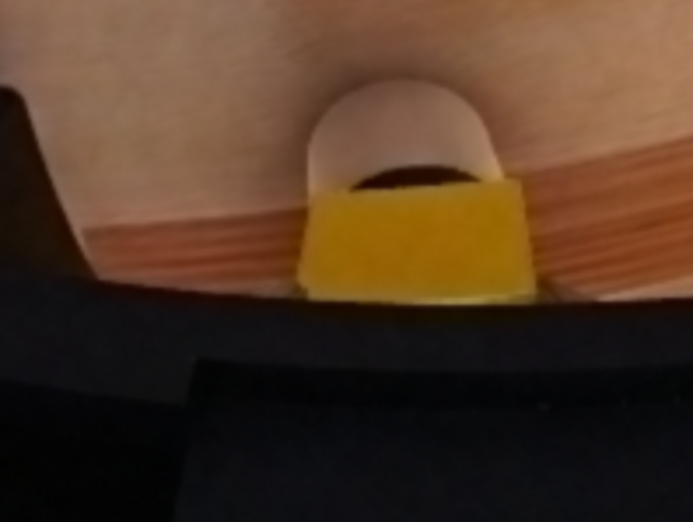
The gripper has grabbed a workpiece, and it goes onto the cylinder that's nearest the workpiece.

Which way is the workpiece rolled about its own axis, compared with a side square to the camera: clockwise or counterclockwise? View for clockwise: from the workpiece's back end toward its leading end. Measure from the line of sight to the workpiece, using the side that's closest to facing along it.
counterclockwise
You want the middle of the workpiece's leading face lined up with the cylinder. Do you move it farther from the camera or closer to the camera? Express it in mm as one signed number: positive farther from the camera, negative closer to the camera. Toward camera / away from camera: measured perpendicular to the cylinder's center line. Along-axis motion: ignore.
0.4
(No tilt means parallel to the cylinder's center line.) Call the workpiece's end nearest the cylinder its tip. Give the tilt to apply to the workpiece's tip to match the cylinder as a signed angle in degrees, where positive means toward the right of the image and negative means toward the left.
-7°
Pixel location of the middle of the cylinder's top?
(418, 249)
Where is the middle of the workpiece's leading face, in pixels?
(425, 270)
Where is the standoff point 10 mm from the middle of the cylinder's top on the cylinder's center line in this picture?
(426, 286)
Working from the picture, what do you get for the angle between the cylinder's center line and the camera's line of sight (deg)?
34
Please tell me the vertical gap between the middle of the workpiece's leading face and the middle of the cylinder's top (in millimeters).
6.5
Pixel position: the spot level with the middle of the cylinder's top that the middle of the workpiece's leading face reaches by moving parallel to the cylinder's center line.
(420, 246)
